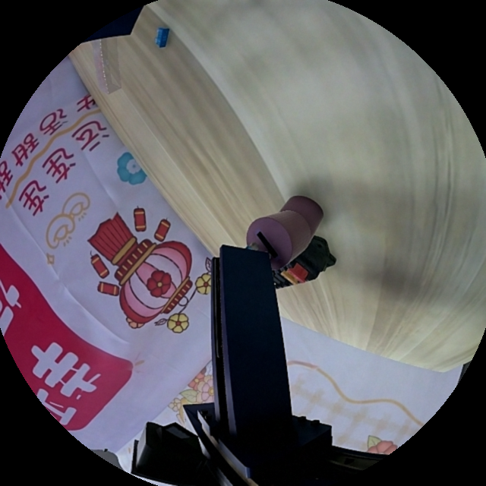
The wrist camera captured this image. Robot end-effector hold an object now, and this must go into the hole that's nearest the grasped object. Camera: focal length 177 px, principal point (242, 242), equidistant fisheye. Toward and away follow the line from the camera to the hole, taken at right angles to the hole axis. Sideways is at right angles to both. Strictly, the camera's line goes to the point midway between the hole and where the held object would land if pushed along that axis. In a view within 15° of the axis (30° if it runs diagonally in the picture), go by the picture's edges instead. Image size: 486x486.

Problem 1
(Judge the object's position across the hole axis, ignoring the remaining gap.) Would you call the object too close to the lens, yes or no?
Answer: No
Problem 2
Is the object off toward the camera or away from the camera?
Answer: away from the camera
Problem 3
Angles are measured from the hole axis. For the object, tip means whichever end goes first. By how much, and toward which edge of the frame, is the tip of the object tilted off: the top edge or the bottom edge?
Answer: 22° toward the top edge
